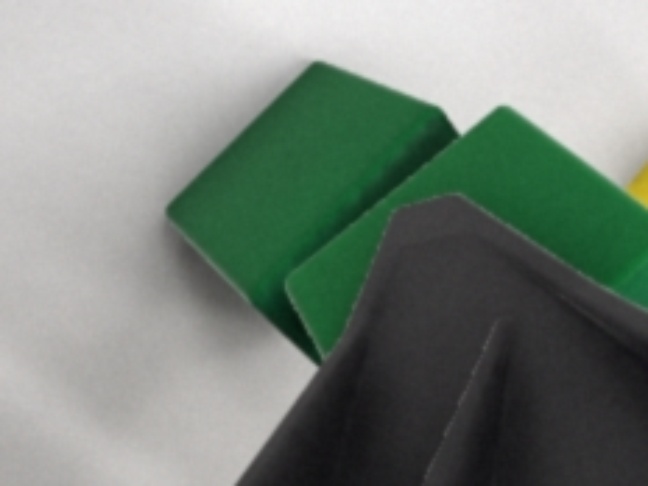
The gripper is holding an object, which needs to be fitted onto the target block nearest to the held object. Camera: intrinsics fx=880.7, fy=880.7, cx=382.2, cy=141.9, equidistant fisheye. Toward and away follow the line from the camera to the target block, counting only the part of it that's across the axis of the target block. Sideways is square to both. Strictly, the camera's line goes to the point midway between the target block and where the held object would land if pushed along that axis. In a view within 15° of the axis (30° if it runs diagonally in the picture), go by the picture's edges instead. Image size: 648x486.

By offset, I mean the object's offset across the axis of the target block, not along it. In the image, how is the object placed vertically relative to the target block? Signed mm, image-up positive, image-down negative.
+5.5 mm
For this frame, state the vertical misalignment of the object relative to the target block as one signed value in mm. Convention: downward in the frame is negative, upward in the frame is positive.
+5.5 mm
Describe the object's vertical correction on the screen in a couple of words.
Move it down
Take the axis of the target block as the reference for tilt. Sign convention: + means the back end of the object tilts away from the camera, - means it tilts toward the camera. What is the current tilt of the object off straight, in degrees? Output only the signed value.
-2
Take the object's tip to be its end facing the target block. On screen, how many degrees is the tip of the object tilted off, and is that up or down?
11°, up
